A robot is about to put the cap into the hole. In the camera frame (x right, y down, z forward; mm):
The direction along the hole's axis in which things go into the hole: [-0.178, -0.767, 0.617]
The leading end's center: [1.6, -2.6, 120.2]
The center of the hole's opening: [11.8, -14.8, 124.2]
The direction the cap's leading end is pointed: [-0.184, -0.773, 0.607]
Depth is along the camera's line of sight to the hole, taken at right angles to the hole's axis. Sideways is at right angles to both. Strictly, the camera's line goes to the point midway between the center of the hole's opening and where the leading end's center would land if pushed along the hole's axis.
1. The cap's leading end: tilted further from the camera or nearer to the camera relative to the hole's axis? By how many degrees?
1° nearer
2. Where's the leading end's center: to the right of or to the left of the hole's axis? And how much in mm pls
12.9 mm left
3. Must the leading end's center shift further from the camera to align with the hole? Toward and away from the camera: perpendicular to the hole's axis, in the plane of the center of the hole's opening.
no
